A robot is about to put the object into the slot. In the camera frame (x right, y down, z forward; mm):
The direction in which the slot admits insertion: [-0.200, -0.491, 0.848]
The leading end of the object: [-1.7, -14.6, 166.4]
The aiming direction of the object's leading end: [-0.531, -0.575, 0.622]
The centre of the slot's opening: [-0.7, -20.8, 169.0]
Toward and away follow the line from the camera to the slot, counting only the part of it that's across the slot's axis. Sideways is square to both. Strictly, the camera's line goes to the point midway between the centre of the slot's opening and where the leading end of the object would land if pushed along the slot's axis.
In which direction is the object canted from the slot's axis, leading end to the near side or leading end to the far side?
near side

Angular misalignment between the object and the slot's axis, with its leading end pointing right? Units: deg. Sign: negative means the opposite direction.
-15

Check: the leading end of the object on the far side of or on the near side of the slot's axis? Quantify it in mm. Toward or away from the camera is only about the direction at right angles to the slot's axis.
far side, 2.9 mm

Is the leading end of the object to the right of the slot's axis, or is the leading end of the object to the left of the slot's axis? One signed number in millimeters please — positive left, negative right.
3.6
